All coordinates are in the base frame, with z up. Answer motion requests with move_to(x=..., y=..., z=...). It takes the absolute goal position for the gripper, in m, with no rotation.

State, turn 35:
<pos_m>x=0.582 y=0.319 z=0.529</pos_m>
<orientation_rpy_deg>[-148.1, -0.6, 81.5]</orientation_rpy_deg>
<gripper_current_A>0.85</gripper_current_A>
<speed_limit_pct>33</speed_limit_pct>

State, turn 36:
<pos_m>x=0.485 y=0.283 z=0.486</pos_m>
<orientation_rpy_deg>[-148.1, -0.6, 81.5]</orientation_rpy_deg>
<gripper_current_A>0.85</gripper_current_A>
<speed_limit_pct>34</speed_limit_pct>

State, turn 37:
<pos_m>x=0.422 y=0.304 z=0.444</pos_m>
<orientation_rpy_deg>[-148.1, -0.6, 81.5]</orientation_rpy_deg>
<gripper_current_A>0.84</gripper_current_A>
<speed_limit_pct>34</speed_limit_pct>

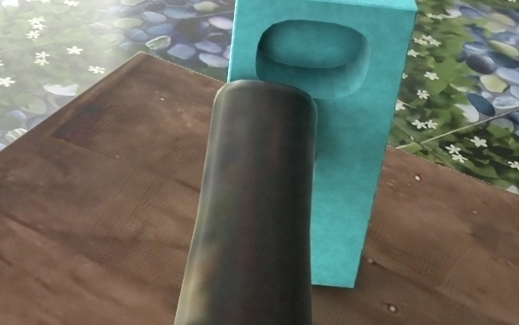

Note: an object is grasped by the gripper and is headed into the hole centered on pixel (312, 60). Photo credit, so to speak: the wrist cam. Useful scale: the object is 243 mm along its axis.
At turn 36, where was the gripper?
x=0.485 y=0.283 z=0.486
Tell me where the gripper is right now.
x=0.422 y=0.304 z=0.444
